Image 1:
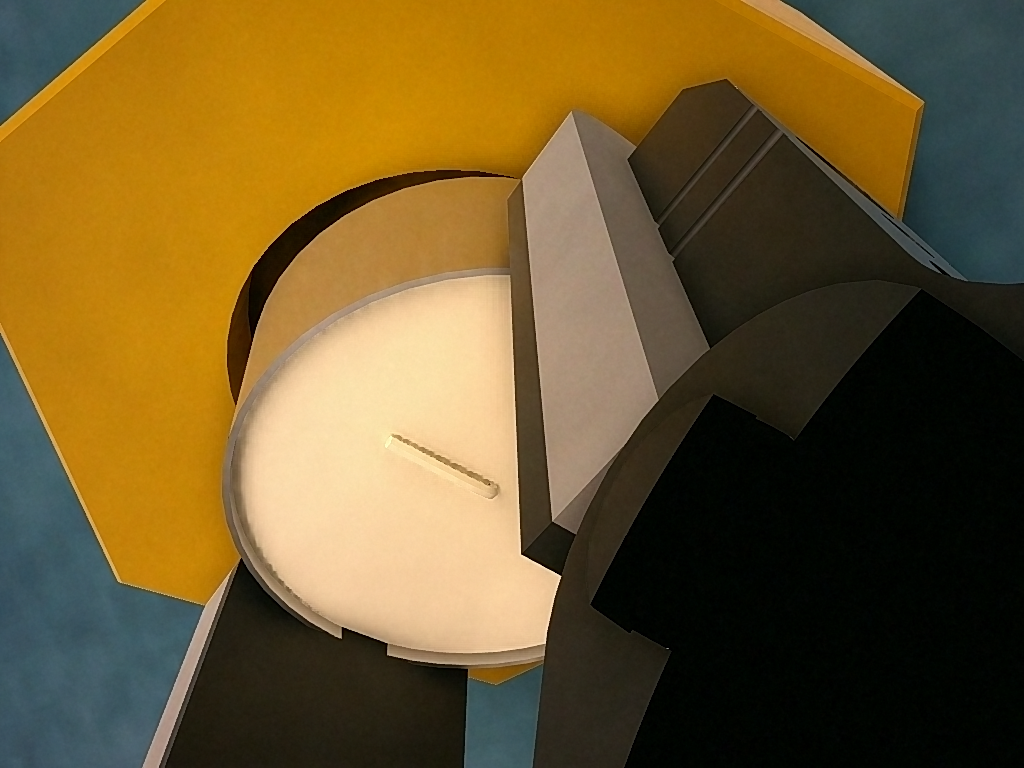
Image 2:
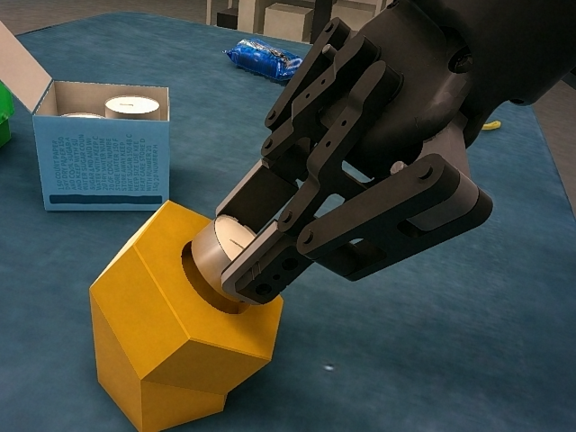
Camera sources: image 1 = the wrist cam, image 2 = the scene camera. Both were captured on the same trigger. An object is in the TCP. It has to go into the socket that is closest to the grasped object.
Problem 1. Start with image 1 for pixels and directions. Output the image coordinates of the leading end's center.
(478, 383)

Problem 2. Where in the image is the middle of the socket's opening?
(455, 384)

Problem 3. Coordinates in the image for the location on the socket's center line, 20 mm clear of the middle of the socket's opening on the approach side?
(451, 542)

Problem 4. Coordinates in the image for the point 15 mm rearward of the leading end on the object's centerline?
(493, 501)

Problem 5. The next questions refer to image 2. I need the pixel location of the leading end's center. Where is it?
(222, 267)

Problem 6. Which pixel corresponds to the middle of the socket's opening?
(217, 275)

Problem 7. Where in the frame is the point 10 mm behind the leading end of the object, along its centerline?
(237, 254)

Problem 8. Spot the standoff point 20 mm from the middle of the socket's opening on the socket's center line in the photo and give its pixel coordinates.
(247, 249)

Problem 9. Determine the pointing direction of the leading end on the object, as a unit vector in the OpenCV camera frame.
[-0.73, 0.60, 0.33]

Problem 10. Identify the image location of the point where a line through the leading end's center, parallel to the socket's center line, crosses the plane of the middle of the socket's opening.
(218, 271)

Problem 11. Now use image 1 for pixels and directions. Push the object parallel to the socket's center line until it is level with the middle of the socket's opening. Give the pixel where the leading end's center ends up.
(477, 364)

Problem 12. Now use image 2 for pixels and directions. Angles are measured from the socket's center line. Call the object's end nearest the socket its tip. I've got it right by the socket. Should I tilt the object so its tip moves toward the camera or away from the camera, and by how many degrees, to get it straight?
Tip away from the camera, 4°

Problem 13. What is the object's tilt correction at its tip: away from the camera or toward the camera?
The tip needs 4° away from the camera.

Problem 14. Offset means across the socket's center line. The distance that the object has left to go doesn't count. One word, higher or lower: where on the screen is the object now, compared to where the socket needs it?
higher

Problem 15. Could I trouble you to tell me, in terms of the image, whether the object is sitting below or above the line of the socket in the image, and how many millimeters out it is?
Above, 1.3 mm

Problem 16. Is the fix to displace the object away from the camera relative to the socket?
No

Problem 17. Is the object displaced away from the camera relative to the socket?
Yes
